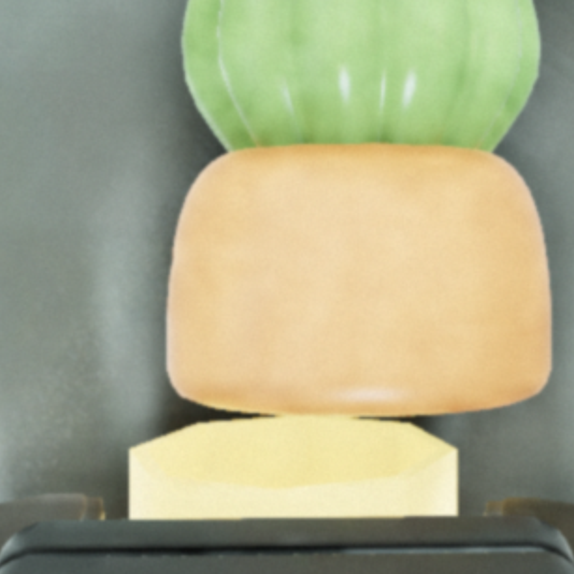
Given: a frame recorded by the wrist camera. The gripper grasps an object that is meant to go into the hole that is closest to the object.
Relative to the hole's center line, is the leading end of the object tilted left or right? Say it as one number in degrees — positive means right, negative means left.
-0.6

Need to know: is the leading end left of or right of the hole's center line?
left

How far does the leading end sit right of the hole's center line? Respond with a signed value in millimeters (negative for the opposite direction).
-6.4

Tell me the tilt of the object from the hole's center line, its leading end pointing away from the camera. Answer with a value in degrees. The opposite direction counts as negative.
-5.0

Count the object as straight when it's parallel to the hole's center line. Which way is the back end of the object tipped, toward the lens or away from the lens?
Away from the lens

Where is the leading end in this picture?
[292, 447]

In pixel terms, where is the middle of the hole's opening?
[359, 394]

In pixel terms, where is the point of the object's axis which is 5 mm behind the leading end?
[293, 500]

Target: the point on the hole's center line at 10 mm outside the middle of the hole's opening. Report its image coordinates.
[360, 501]

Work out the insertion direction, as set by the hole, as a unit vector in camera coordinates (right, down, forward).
[-0.01, -1.00, 0.08]

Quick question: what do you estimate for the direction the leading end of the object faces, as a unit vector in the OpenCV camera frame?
[-0.01, -1.00, -0.01]

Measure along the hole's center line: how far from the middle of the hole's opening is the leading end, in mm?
4.8 mm

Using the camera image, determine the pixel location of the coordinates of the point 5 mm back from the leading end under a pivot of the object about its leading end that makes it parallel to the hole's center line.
[292, 501]

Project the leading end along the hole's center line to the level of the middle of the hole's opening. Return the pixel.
[292, 395]
